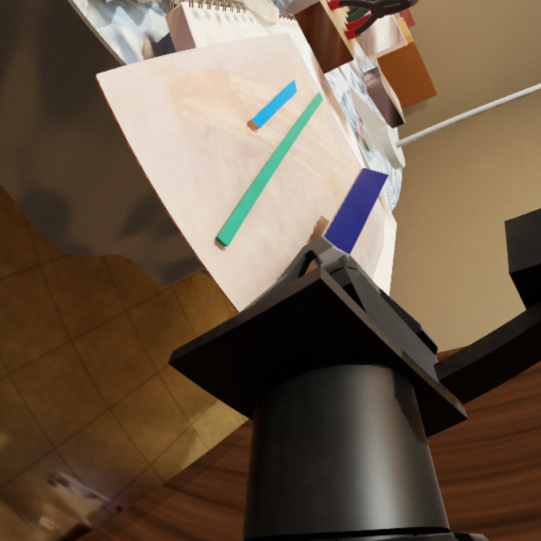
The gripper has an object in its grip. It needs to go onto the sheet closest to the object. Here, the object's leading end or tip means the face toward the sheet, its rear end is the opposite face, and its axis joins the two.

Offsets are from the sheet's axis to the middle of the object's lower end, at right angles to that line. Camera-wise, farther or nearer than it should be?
Nearer
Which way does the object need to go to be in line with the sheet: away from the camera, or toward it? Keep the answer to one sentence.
It needs to go away from the camera.
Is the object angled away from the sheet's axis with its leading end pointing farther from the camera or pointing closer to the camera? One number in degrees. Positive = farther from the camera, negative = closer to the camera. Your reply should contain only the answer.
19.0
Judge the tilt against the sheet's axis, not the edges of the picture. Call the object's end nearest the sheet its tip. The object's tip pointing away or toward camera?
away
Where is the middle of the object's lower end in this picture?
(352,210)
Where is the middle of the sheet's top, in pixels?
(311,183)
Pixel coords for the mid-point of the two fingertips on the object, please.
(328,256)
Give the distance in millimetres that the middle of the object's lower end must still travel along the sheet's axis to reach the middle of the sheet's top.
32.6 mm
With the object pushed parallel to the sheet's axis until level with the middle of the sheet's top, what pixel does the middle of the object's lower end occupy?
(311,224)
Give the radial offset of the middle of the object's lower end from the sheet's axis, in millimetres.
37.5
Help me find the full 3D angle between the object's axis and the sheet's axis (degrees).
19.1
